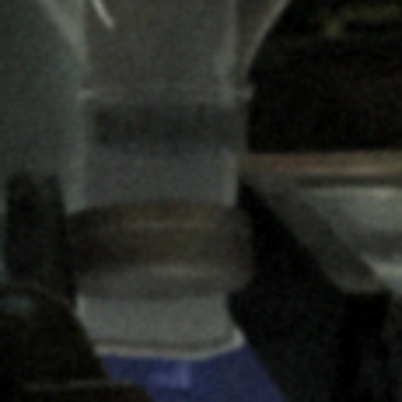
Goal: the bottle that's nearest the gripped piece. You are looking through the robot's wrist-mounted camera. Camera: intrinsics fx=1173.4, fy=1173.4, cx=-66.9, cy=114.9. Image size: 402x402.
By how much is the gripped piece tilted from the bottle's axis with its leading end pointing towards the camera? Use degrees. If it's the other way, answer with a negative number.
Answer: -9
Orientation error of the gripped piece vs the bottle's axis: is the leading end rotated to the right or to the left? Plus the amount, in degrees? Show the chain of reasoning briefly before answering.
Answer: Leading end at (152, 220)
10 mm back along its center line: (156, 292)
If it were straight, that would be at (152, 293)
The difference has a component of 4.0 px to the right
At about 7.38 px/mm, that's 4.0 / 7.38 = 0.5 mm
Its tail end leans asin(0.5 / 10) = 3° that way, so its leading end points to the left
=> Left, 3 degrees
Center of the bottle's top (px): (163, 150)
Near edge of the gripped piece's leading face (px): (150, 200)
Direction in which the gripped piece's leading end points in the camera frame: [-0.01, -0.96, 0.29]
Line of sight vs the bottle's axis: 84 degrees
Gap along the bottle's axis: 10.8 mm
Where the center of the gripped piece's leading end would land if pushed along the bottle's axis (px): (151, 143)
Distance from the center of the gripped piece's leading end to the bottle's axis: 10.6 mm
